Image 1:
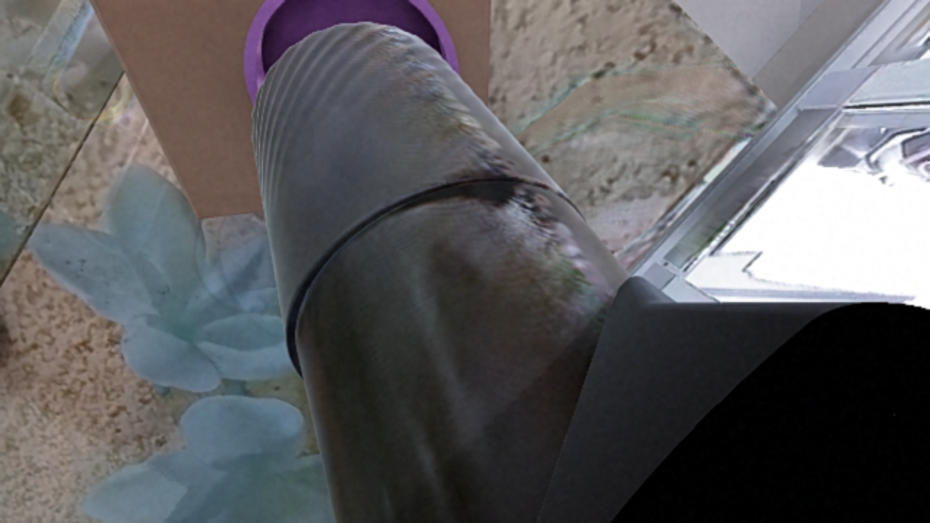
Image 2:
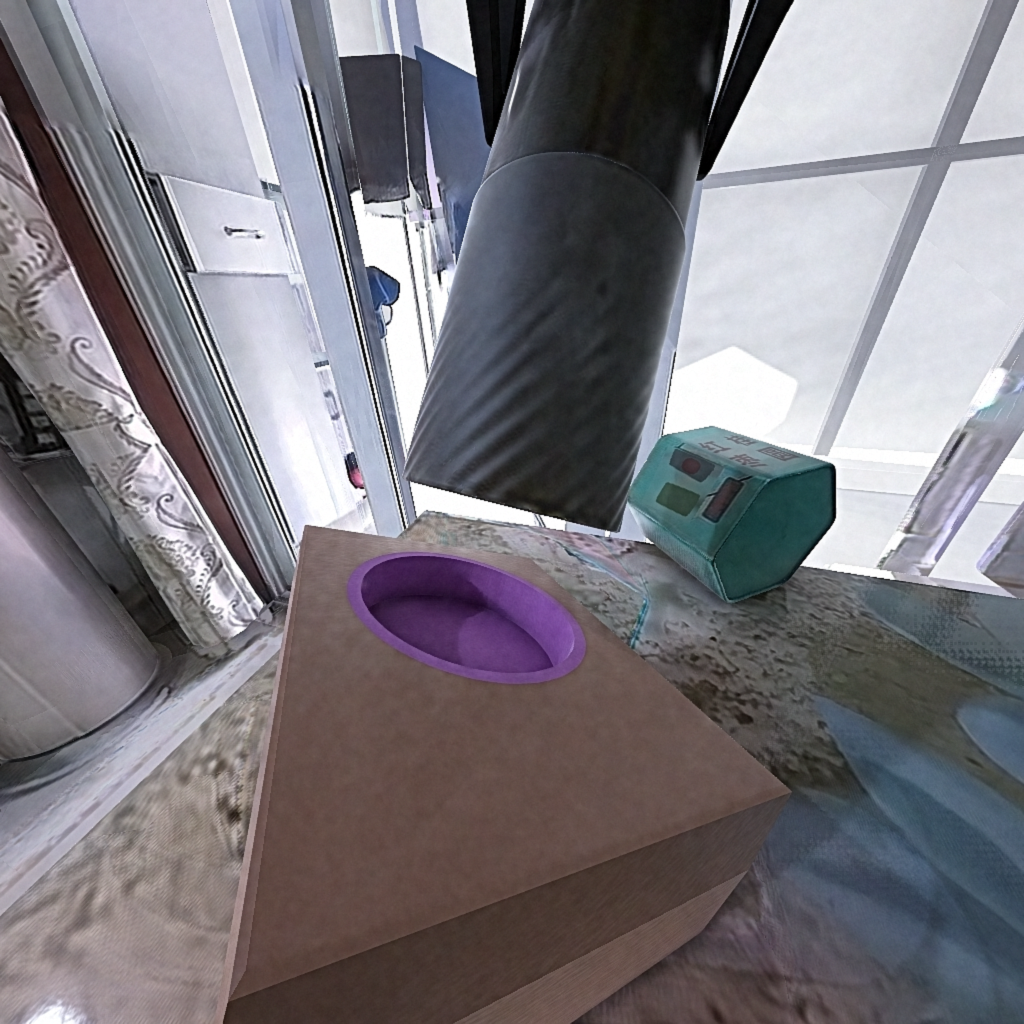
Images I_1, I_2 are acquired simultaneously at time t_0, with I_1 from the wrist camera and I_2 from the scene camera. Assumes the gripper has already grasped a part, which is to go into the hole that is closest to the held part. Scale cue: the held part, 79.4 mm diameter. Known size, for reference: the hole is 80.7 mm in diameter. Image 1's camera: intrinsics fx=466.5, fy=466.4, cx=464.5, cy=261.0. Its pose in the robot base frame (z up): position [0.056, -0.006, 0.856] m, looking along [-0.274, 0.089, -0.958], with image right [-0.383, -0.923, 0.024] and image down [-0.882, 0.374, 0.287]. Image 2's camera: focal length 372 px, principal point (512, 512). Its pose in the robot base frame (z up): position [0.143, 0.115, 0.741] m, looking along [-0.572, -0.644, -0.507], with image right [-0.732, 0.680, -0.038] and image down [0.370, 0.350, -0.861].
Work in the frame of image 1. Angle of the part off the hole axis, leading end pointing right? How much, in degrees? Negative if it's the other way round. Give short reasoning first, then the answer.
Leading end at (366, 135)
50 mm back along its center line: (404, 210)
If it were straight, that would be at (374, 213)
The difference has a component of 29.8 px right
At about 3.34 px/mm, that's 29.8 / 3.34 = 8.9 mm
Its rear end leans asin(8.9 / 50) = 10° that way, so its leading end points left
Answer: -10

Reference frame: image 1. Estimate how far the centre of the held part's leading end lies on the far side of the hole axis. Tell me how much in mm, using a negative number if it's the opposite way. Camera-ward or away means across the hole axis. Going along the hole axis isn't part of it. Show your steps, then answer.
Image 1: leading end at (366, 135), hole at (357, 86)
Image 2: leading end at (510, 506), hole at (472, 601)
Let g be the gap along the axis, d the offset away from image 1's camera, and s the offset to the right in image 1
s ≈ 1.7 mm
In image 1 it looks 17.5 mm out along the axis: 0.37 g + 0.93 d - 0.01 s = 17.5
In image 2 it looks 36.2 mm out along the axis: 0.91 g + 0.18 d + 0.39 s = 36.2
Solving: g = 38.3 mm, d = 3.6 mm
Answer: 3.6

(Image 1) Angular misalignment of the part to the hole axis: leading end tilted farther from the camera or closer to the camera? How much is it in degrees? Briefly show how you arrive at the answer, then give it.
Leading end at (366, 135)
50 mm back along its center line: (404, 210)
If it were straight, that would be at (374, 213)
The difference has a component of 1.1 px farther from the camera
At about 2.69 px/mm, that's 1.1 / 2.69 = 0.4 mm
Its rear end leans asin(0.4 / 50) = 0° that way
Answer: 0°

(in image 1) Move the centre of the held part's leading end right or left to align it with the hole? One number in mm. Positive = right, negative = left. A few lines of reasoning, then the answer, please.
Leading end at (366, 135), hole at (357, 86)
Gap along the axis ≈ 38.6 mm
Pushed straight in, it lands at (362, 94)
Its miss has a component of 4.1 px right
Scale that way ≈ 2.35 px/mm
Offset = 4.1 / 2.35 = 1.7 mm
Answer: -1.7

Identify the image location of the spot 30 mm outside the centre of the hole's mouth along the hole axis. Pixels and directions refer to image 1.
(360, 116)

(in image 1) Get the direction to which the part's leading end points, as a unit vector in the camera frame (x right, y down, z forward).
[-0.37, -0.64, 0.67]

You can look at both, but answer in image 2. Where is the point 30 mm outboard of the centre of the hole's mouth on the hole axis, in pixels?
(496, 527)

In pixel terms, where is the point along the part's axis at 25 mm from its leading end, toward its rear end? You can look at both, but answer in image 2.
(526, 440)

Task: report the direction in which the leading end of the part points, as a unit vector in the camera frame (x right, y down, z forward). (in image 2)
[-0.24, 0.97, 0.02]

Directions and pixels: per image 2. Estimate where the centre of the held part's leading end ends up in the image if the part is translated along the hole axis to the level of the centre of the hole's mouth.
(480, 599)

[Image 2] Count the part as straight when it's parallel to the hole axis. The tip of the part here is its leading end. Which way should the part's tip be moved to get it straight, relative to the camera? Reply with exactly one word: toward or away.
away
